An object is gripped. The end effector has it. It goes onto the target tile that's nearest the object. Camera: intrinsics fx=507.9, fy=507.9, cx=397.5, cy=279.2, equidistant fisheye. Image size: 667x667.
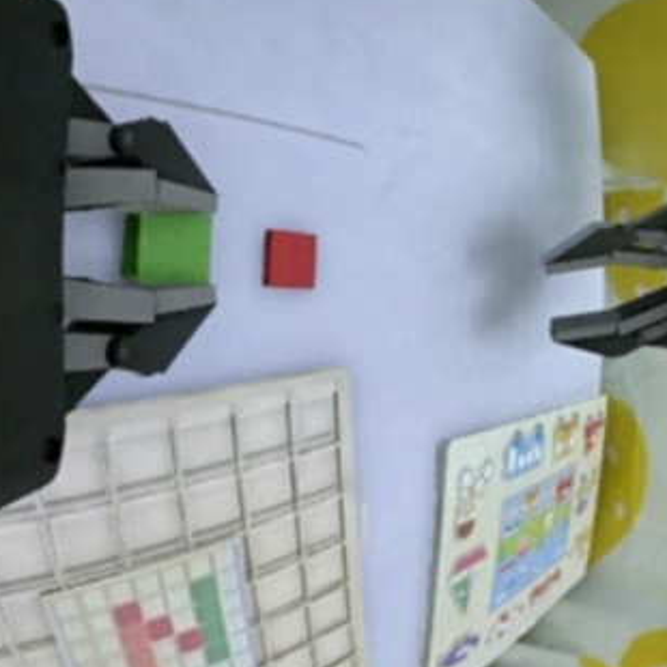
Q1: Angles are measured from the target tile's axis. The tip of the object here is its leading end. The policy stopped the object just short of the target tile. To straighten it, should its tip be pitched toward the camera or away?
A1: Its tip should be pitched toward the camera.

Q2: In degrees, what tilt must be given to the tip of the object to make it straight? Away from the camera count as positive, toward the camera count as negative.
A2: -15°

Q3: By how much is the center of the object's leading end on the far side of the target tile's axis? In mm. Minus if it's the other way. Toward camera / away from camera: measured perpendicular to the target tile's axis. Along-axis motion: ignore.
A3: -1

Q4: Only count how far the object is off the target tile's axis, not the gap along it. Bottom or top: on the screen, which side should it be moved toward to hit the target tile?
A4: top

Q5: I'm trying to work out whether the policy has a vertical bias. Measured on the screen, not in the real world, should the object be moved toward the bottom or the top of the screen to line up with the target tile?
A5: Top
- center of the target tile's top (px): (155, 244)
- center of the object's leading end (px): (174, 250)
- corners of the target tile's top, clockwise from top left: (127, 206), (188, 215), (183, 280), (121, 275)
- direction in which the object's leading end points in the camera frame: [-0.54, -0.03, 0.84]
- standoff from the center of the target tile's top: 19 mm
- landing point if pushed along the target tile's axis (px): (155, 252)
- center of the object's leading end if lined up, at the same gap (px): (174, 240)
